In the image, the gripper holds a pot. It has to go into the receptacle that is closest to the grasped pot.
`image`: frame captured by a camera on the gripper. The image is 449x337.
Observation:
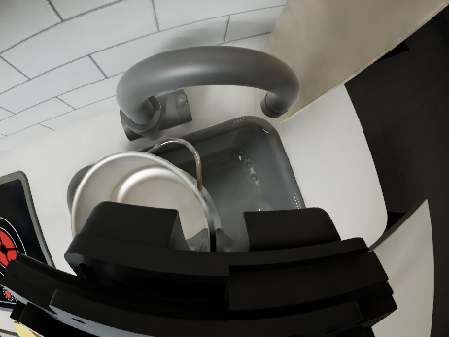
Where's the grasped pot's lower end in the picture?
(160, 225)
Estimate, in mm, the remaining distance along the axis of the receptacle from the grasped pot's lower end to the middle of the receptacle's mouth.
Can't tell exactly from nearly end-on: about 17 to 41 mm. A look from the side would help.
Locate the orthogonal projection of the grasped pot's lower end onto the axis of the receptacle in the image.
(187, 235)
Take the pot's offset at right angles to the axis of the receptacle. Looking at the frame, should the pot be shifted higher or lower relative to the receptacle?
Lower
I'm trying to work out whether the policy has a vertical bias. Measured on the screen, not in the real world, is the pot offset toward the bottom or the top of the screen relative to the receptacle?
Top
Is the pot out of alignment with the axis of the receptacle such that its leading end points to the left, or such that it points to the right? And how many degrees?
right, 16.3°
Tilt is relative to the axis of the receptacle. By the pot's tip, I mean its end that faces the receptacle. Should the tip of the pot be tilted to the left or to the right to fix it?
The tip should be tilted to the left.
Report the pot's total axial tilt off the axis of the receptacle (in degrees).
16.5°
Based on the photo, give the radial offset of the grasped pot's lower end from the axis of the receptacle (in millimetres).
25.6 mm
